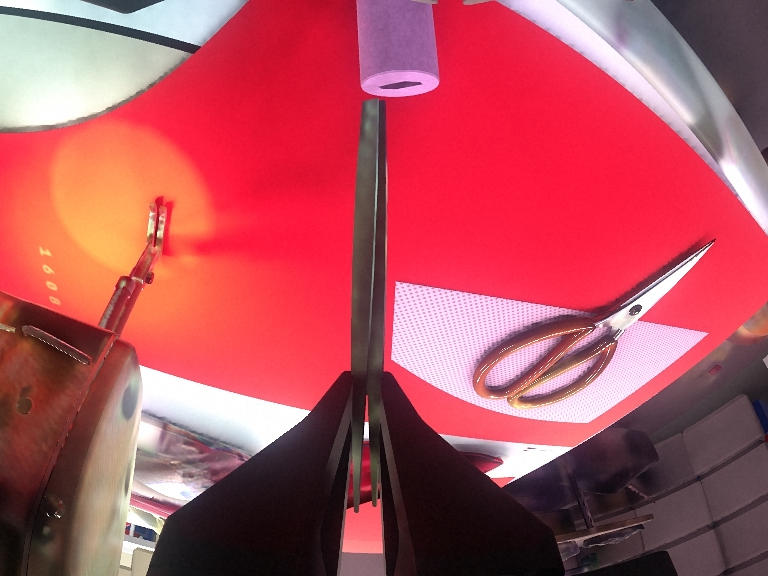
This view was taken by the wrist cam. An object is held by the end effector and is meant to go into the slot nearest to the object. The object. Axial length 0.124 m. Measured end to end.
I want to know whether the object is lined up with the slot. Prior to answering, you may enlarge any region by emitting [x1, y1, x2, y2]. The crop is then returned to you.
[260, 60, 430, 230]
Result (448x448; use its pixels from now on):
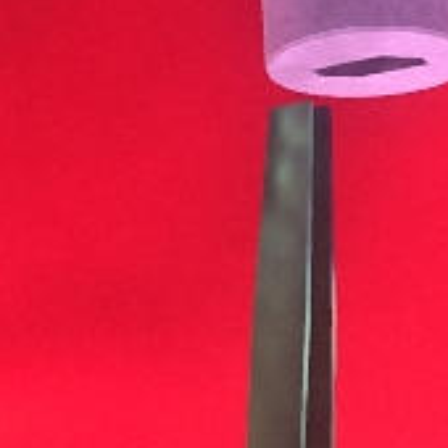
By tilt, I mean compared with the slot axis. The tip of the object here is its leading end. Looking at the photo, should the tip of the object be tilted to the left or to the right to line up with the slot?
To the left.
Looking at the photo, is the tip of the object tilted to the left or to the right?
To the right.
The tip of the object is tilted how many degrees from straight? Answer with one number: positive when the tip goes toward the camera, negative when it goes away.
-8.8°
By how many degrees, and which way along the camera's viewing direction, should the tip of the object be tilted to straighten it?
8.8° toward the camera
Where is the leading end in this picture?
[300, 105]
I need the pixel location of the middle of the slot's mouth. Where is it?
[369, 66]
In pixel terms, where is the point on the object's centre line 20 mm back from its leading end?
[294, 274]
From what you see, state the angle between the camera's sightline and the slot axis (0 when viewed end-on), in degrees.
70.8
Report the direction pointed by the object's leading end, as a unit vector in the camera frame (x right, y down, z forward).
[0.02, -1.00, -0.02]
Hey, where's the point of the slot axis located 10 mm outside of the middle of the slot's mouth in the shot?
[375, 150]
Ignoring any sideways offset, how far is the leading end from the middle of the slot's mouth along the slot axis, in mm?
4.4 mm
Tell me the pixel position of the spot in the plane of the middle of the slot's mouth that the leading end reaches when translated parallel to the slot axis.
[298, 69]
